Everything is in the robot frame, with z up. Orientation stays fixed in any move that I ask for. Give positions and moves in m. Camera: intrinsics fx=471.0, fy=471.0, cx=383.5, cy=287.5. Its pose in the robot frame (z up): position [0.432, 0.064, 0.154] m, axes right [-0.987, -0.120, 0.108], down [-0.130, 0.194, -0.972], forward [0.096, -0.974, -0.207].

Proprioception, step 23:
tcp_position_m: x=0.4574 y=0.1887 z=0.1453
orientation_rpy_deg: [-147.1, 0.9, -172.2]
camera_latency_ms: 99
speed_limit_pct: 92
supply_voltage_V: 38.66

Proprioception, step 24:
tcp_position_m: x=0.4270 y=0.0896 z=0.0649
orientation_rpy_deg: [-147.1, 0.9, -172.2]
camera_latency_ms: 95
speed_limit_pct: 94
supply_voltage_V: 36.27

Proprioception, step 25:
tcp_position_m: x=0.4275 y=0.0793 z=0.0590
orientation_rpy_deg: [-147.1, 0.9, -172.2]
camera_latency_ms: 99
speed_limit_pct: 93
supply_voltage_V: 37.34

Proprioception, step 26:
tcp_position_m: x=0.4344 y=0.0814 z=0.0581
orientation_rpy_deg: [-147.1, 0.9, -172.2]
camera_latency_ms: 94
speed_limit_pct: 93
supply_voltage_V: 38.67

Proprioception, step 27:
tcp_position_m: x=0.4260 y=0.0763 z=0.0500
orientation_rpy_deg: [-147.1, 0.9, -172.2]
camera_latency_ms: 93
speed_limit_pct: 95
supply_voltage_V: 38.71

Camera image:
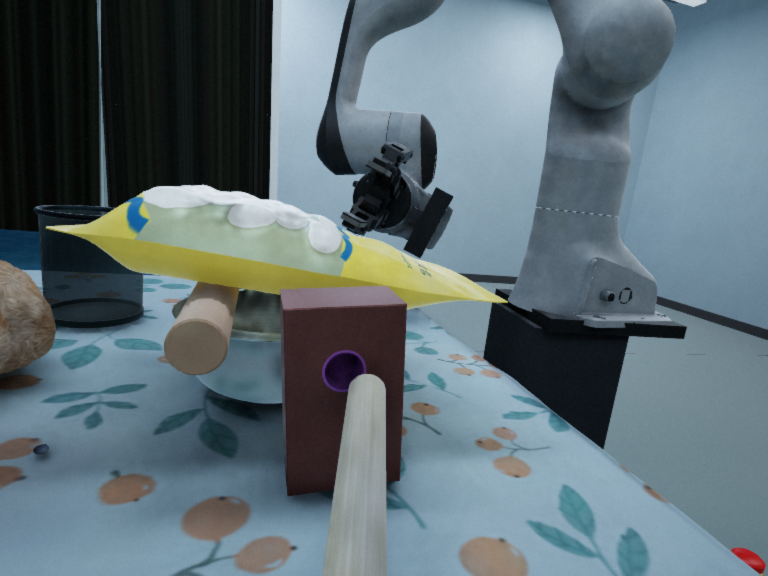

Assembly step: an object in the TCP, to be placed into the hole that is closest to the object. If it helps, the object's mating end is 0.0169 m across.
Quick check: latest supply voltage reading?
38.71 V
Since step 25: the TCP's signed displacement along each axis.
x=-0.0015 y=-0.0030 z=-0.0090
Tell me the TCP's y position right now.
0.0763 m
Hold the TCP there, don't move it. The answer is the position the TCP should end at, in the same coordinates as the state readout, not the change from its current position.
x=0.4260 y=0.0763 z=0.0500
